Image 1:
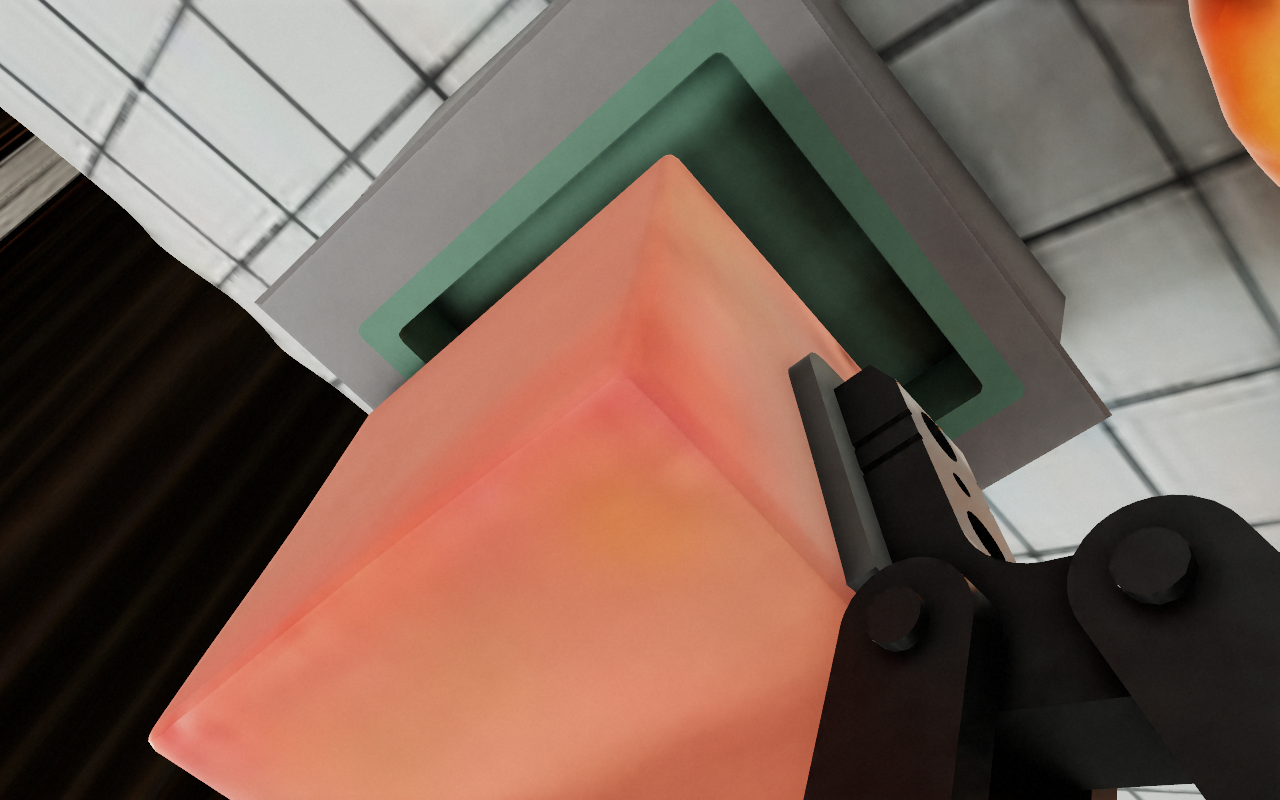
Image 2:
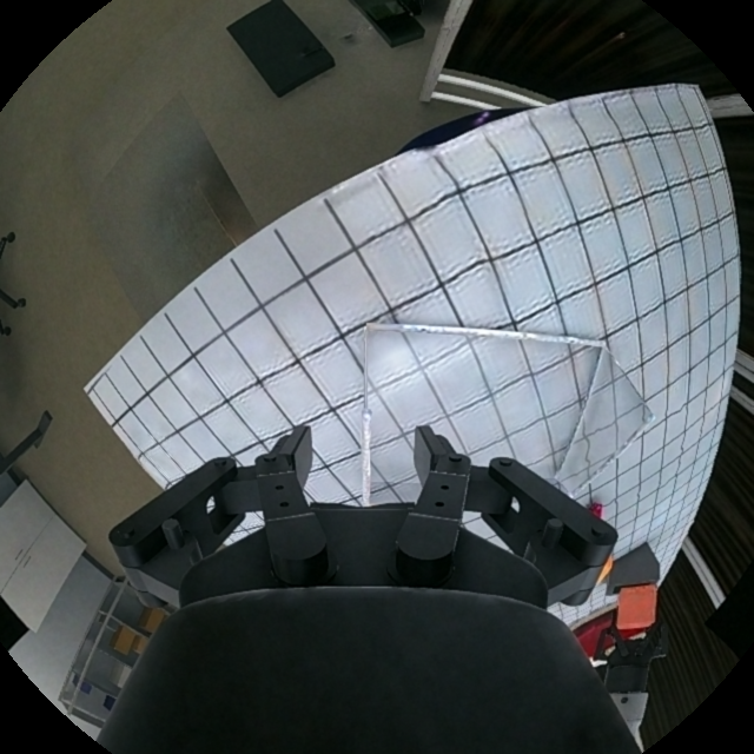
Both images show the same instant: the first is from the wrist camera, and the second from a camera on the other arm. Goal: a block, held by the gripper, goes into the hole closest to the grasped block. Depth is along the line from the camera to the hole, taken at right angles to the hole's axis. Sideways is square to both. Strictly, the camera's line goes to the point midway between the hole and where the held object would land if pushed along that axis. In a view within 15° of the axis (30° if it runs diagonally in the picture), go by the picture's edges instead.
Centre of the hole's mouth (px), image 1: (688, 362)
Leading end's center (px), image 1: (651, 439)
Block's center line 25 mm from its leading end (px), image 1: (640, 531)
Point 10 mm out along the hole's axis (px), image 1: (686, 391)
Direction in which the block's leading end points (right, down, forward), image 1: [0.08, -0.49, 0.87]
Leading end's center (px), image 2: (637, 590)
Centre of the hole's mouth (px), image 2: (630, 588)
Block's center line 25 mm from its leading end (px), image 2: (636, 603)
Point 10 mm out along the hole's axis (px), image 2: (630, 593)
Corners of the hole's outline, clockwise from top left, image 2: (614, 586), (651, 582), (645, 590), (612, 593)
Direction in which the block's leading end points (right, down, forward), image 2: [0.36, -0.65, 0.67]
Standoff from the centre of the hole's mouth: 5.4 mm
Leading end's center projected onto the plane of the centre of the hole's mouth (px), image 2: (637, 587)
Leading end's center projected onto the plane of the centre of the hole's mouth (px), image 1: (653, 423)
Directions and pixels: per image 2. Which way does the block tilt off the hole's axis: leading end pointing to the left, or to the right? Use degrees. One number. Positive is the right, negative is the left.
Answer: 0
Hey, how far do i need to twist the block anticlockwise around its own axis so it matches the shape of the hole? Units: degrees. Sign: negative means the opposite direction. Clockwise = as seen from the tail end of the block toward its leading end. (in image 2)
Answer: -1
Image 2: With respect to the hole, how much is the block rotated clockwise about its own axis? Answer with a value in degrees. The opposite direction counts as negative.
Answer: -1
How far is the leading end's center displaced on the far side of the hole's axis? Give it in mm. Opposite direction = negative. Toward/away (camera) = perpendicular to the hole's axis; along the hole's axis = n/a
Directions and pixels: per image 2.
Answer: -3.9
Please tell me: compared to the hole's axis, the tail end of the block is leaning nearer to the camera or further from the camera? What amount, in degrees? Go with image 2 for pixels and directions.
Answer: 0°
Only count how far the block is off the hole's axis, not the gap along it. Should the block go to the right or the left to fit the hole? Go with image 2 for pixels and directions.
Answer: It should go to the left.
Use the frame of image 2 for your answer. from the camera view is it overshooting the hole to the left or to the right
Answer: to the right
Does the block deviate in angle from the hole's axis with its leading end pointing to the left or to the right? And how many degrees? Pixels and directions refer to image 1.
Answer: 0°
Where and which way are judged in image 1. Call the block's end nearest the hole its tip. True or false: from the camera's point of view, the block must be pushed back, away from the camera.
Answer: False
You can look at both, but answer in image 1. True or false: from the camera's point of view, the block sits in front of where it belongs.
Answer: False
